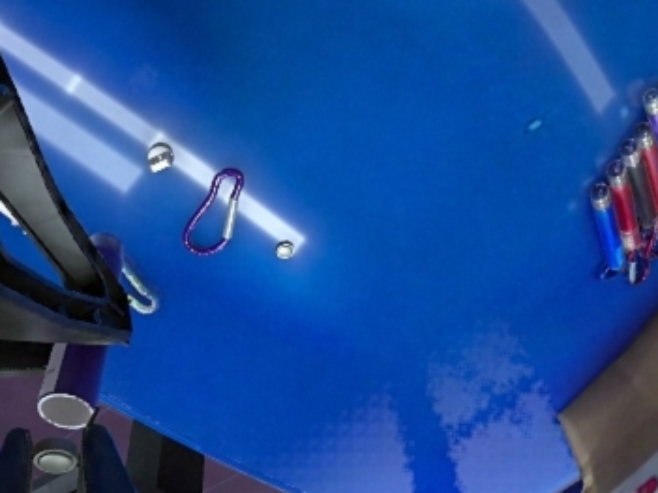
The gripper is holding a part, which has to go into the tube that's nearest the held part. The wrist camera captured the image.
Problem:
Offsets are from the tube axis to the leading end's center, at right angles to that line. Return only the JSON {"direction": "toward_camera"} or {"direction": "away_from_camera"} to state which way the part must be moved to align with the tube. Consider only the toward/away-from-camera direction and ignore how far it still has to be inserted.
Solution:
{"direction": "away_from_camera"}
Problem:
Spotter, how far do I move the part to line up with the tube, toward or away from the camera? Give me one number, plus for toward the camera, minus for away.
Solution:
-2.3 mm
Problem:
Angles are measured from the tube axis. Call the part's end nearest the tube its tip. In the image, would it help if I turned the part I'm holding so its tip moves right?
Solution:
Yes
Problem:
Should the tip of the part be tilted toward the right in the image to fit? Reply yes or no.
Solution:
yes
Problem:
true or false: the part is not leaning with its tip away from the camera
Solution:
false
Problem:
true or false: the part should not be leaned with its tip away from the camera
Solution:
true
